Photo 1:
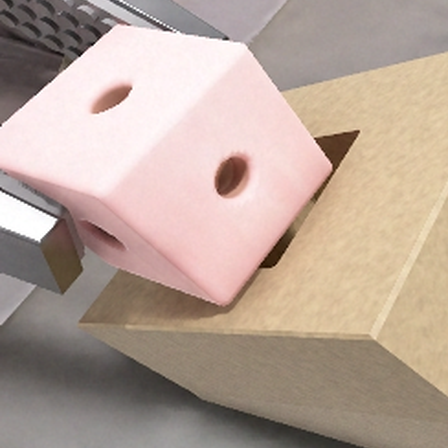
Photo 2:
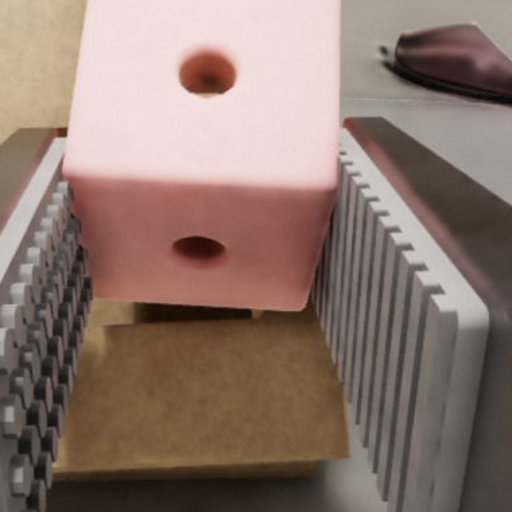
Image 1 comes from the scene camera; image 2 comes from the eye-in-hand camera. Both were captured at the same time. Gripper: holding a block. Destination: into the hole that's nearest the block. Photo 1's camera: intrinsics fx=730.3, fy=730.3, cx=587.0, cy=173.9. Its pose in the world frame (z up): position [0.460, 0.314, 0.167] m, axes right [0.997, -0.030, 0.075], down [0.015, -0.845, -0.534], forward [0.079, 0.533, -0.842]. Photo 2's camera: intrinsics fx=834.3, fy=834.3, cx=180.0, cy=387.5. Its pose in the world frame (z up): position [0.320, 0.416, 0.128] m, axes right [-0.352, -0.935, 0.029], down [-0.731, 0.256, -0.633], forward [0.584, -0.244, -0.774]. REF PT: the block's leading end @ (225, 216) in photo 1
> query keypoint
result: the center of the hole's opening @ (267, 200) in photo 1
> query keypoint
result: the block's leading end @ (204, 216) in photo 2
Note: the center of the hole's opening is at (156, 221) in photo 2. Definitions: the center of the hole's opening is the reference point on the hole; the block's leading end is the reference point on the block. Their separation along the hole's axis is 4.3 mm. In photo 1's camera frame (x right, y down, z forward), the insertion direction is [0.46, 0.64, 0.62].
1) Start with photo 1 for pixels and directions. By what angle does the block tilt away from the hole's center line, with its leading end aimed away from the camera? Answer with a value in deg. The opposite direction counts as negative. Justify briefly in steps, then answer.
If it were straight, the block would be seen about 67° from end-on
It's seen about 53° from end-on
Its rear end leans 67 - 53 = 14° closer to the camera, so its leading end points farther from the camera
Answer: +14
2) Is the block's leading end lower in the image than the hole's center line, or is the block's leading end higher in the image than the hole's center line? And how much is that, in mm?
lower, 6.7 mm
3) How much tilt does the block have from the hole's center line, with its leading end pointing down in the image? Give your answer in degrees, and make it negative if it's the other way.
+6
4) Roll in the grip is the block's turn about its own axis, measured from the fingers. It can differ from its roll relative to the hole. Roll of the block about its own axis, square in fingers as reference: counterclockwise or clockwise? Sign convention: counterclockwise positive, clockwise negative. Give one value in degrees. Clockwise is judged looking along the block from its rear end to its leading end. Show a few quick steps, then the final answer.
Across its leading end, its midline runs from (166, 287) to (277, 154)
Square in the fingers, that would run from (172, 288) to (271, 153)
So it's rolled about 5° clockwise
Answer: -5
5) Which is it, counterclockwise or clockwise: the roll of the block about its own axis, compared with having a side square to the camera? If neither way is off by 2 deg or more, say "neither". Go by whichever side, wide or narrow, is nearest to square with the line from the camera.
counterclockwise
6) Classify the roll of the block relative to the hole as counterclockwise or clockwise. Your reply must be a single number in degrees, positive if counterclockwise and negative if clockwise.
-7
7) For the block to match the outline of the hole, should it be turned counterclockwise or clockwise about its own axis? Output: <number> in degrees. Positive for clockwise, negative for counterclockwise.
-7
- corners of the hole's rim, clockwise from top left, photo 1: (261, 147), (362, 129), (274, 268), (171, 271)
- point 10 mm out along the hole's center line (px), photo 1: (225, 164)
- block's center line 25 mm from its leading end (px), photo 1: (128, 117)
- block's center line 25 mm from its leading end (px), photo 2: (207, 97)
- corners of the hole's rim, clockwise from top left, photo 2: (51, 127), (252, 118), (263, 317), (57, 327)
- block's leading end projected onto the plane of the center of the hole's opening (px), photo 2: (203, 225)
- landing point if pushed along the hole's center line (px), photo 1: (243, 231)
